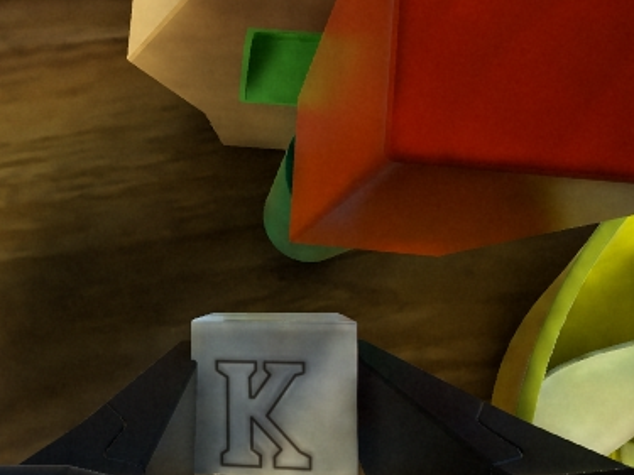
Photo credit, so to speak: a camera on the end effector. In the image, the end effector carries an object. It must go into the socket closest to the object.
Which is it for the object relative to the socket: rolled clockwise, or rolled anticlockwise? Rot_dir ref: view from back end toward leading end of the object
anticlockwise
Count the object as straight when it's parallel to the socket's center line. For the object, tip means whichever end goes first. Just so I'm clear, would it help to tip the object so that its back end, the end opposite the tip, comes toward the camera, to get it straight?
Yes
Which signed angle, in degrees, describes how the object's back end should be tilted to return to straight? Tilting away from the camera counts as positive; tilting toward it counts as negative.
-3°
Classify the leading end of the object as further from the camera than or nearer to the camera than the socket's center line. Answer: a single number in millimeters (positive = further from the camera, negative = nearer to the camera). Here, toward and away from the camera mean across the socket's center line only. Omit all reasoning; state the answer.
+0.4
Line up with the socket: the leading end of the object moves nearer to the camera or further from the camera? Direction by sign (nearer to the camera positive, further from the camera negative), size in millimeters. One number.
+0.4
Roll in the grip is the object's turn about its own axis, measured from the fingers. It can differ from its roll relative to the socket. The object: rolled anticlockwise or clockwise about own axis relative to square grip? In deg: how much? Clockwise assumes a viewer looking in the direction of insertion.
8° anticlockwise
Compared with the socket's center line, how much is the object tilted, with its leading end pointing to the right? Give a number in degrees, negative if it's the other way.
-5
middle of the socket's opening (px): (321, 75)
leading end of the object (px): (273, 316)
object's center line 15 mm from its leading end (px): (274, 388)
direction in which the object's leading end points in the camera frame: [0.00, -1.00, 0.02]
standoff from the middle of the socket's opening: 51.3 mm
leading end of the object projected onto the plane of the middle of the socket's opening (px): (292, 76)
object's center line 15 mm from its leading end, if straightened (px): (268, 388)
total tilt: 5°
